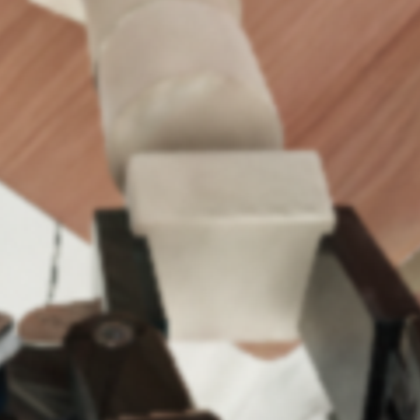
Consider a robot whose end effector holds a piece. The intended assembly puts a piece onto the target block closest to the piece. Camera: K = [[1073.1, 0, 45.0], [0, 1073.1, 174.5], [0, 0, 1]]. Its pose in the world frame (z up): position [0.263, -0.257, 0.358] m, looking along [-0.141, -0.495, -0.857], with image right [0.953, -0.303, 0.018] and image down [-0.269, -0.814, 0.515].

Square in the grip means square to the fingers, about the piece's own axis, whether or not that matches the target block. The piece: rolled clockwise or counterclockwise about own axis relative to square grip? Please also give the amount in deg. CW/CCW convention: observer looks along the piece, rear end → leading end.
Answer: Counterclockwise, 1 deg

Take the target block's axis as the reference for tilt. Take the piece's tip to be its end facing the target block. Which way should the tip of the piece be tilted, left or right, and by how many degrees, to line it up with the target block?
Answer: Left, 5 degrees

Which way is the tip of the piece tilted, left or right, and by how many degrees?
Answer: Right, 5 degrees

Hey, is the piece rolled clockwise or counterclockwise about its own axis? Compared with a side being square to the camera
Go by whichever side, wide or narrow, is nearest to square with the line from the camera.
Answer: Clockwise

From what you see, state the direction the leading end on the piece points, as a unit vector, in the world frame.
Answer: [0.08, 0.23, -0.97]

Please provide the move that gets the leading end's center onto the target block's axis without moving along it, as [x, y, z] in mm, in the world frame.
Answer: [0.1, 9.4, 0.0]

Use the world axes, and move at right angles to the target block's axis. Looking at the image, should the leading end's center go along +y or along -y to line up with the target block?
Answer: +y

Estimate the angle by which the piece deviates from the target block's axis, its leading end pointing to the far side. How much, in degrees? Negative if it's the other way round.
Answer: -13

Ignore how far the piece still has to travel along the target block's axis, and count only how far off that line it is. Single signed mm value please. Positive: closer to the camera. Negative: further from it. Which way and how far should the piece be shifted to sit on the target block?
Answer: 9.4

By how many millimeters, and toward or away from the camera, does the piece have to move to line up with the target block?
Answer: 9.4 mm toward the camera.
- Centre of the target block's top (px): (195, 152)
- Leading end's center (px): (212, 214)
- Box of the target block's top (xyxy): [108, 72, 283, 226]
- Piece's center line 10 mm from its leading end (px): (220, 262)
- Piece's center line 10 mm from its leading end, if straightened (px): (222, 250)
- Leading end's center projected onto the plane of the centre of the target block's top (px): (208, 199)
